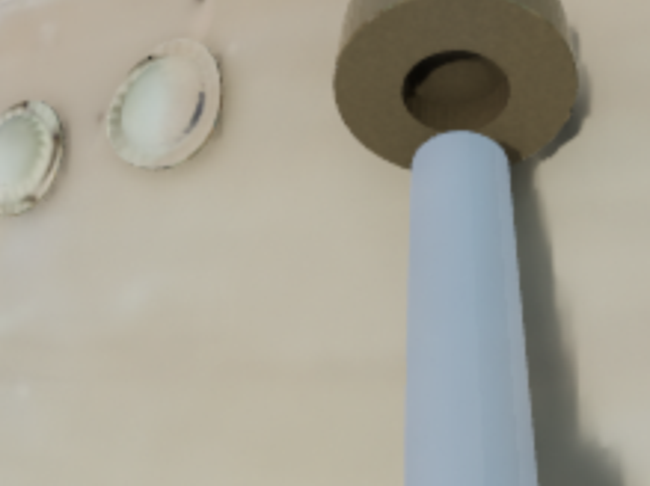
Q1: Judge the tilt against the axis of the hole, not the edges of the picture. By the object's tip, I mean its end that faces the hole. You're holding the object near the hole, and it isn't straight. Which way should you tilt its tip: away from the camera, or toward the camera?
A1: toward
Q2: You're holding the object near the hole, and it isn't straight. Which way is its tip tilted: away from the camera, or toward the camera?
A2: away
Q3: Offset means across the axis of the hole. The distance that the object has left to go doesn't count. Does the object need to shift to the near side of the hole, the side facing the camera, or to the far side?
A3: near
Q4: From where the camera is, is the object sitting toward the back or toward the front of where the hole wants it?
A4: back
